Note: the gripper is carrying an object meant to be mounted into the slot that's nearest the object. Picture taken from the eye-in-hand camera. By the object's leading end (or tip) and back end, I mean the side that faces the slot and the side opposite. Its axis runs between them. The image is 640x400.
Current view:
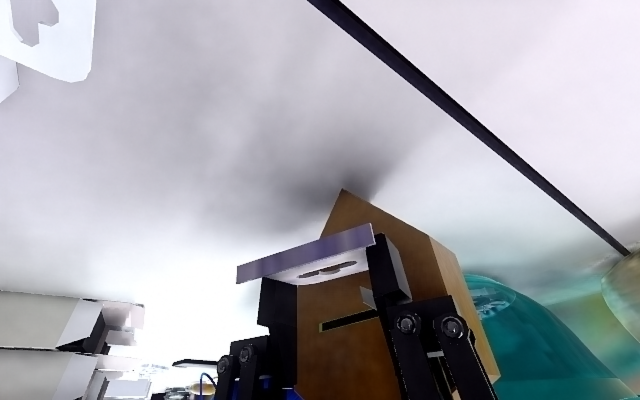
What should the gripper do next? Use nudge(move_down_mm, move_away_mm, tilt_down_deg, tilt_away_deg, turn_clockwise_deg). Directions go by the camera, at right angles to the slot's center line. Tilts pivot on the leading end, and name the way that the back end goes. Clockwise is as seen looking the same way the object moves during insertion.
nudge(15.0, 1.8, 0, 17, -1)
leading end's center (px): (341, 275)
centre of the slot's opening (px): (356, 318)
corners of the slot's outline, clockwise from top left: (322, 323), (396, 302), (397, 311), (322, 331)
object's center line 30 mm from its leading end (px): (301, 258)
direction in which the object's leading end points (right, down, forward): [0.49, 0.40, 0.77]
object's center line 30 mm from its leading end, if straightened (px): (285, 253)
